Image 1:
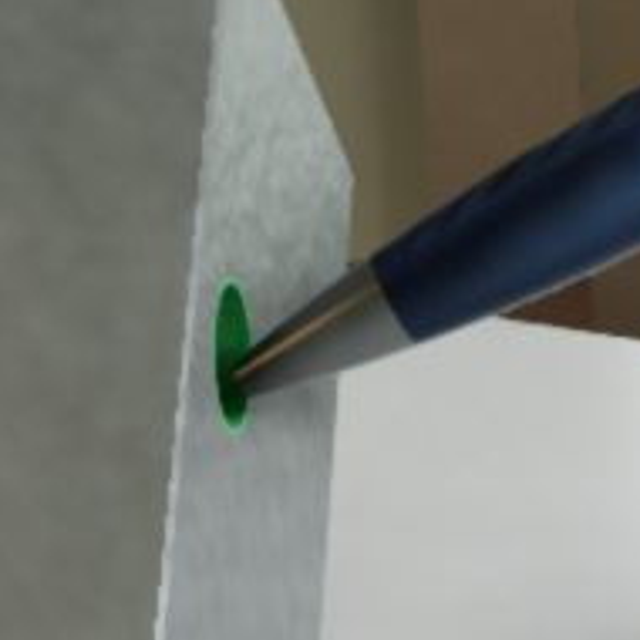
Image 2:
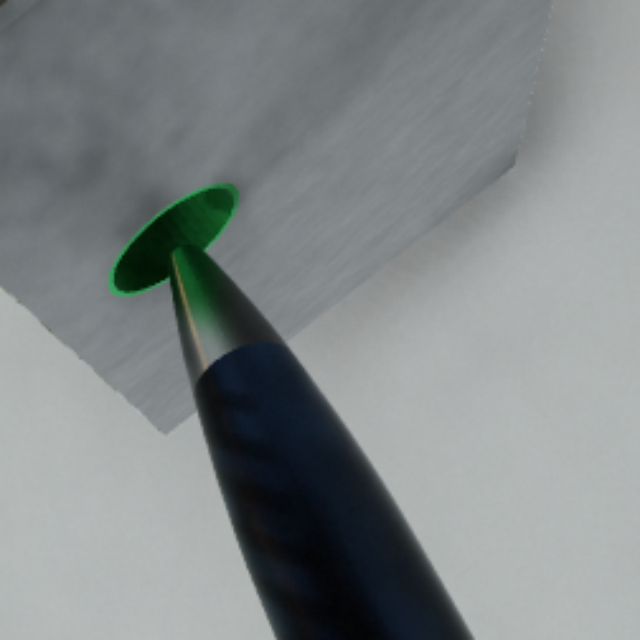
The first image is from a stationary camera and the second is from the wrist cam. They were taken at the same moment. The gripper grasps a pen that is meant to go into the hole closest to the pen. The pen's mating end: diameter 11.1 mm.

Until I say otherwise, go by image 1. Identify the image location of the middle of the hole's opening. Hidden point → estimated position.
[233, 355]
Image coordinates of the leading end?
[241, 381]
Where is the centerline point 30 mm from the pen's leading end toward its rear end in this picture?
[566, 207]
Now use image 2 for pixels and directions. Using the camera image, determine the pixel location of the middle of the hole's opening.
[174, 241]
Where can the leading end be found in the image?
[186, 259]
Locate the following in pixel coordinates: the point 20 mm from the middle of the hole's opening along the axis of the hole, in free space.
[324, 434]
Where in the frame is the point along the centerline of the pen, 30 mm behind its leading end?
[324, 544]
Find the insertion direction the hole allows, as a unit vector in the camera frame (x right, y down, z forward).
[-0.58, -0.78, 0.21]
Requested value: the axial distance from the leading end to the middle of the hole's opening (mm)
0.9 mm
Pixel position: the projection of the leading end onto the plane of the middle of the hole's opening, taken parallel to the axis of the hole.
[179, 250]
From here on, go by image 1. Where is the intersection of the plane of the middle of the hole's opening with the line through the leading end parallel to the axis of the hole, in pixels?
[230, 381]
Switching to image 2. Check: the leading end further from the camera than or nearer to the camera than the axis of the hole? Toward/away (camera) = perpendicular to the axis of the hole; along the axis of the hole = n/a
further
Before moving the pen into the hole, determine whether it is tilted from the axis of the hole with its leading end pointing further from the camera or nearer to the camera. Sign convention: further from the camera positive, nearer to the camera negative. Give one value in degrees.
25
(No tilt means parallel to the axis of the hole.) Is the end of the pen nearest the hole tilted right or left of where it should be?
right
